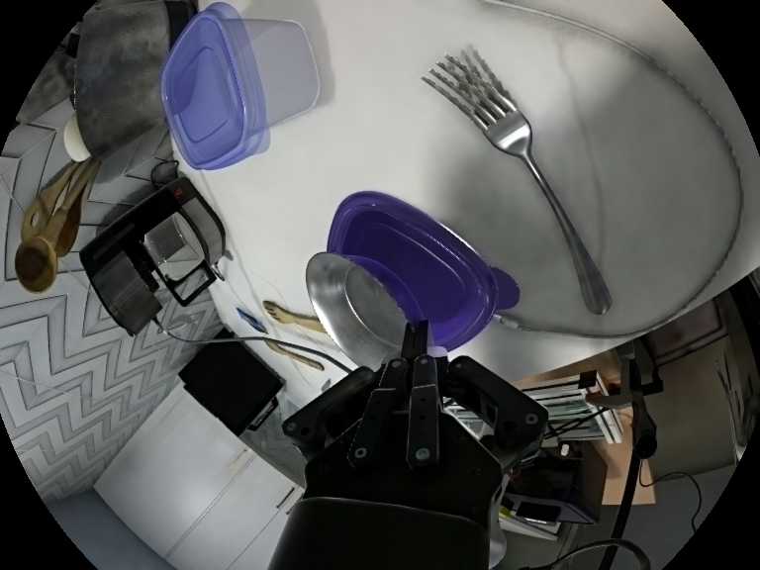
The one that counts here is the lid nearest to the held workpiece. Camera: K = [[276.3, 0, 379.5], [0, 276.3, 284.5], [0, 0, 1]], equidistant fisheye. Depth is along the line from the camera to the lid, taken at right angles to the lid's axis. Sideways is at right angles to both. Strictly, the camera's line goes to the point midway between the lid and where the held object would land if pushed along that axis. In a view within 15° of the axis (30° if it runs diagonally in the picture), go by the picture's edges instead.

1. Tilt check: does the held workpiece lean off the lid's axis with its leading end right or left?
right
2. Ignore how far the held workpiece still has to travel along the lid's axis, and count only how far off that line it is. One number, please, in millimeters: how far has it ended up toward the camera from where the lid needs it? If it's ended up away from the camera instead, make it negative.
+6.4 mm
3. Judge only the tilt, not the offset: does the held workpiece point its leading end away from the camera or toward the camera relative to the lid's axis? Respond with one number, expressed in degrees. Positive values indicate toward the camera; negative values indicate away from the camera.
0.0
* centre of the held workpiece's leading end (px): x=381, y=307
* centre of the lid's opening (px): x=394, y=292
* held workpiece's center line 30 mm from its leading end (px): x=356, y=327
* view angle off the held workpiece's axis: 58.7 degrees
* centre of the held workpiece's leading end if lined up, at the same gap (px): x=379, y=310
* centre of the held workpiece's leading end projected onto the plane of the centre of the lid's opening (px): x=396, y=288
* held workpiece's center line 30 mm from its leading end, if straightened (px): x=361, y=332
